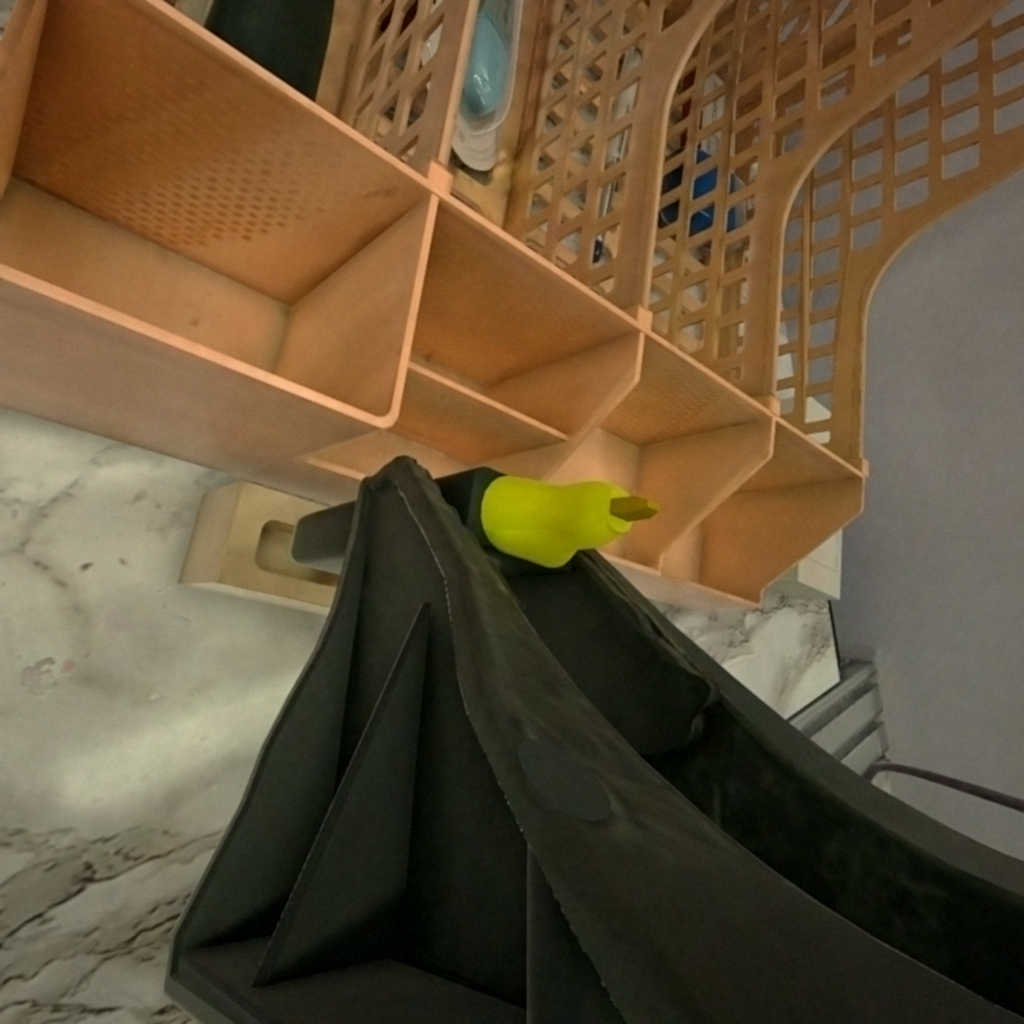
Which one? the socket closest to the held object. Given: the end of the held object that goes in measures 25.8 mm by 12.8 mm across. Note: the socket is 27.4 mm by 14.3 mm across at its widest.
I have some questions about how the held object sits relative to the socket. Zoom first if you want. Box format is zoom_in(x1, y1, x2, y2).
zoom_in(160, 230, 680, 750)
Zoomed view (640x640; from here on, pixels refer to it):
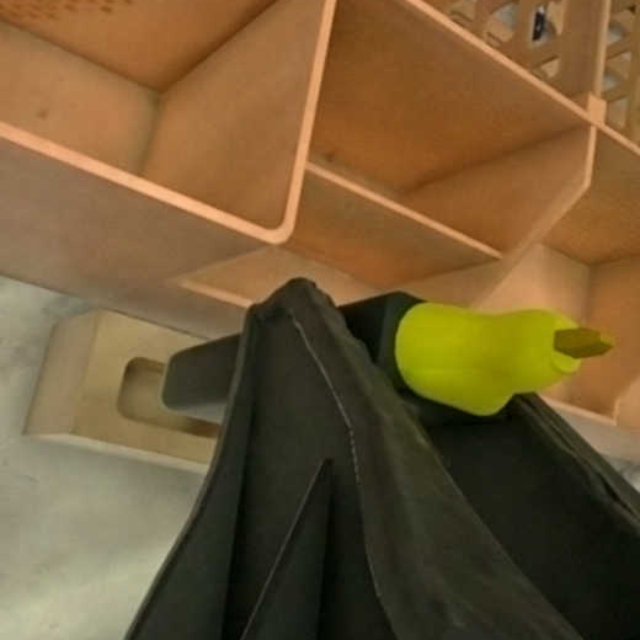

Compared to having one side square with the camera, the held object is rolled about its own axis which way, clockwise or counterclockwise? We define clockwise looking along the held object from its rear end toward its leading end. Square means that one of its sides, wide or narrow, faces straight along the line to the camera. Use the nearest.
clockwise

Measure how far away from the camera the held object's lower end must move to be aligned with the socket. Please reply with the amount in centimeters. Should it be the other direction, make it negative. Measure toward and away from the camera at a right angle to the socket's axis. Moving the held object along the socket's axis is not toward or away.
0.28

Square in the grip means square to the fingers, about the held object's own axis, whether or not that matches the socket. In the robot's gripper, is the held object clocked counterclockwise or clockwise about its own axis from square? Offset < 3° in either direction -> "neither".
neither
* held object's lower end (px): (215, 393)
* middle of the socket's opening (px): (178, 399)
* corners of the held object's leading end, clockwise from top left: (166, 349), (272, 380), (261, 435), (152, 408)
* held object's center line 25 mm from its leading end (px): (277, 385)
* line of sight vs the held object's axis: 26°
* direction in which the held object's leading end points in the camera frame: [-0.65, 0.11, 0.75]
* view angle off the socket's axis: 24°

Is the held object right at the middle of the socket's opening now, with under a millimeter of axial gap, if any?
no
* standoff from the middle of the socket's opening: 2.44 cm
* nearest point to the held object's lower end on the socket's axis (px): (228, 394)
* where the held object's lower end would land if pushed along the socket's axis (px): (166, 399)
